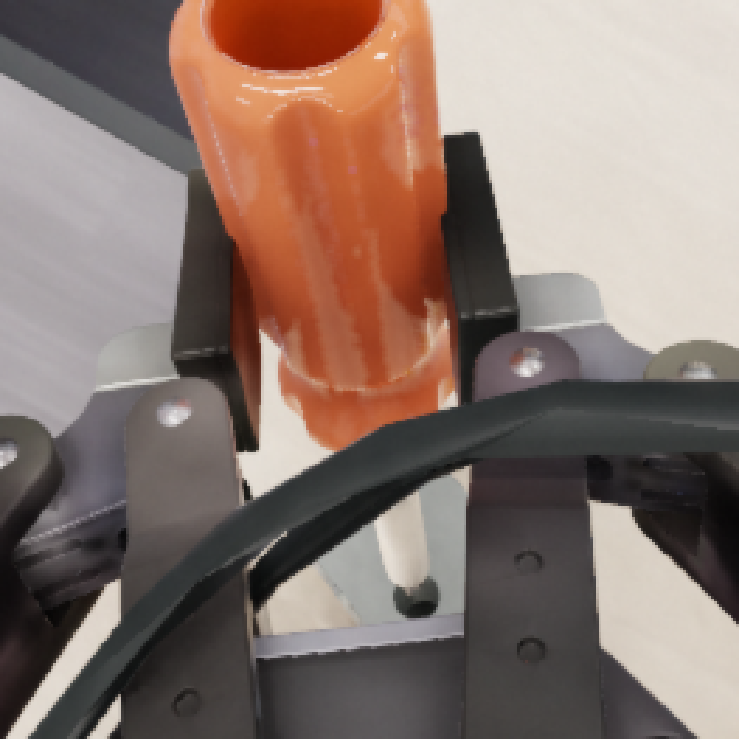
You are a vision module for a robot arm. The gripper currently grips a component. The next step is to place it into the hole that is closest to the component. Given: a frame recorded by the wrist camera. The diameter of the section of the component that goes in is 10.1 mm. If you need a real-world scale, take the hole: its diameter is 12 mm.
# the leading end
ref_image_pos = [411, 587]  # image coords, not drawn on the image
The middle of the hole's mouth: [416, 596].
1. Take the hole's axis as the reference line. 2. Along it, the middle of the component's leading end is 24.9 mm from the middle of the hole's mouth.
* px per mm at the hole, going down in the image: 4.0
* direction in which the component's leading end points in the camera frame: [0.09, 0.58, 0.81]
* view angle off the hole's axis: 13 degrees
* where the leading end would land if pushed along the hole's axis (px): [418, 610]
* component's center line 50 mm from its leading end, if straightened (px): [394, 527]
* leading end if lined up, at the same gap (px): [409, 571]

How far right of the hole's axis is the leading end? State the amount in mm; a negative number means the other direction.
0.4

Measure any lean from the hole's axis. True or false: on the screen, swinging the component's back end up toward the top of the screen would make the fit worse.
True

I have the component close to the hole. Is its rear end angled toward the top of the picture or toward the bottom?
Top

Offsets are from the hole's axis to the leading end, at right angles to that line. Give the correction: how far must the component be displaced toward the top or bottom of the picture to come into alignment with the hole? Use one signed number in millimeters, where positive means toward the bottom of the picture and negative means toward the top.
-3.7 mm

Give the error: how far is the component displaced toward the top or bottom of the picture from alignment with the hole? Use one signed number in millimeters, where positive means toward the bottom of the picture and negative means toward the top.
+3.7 mm
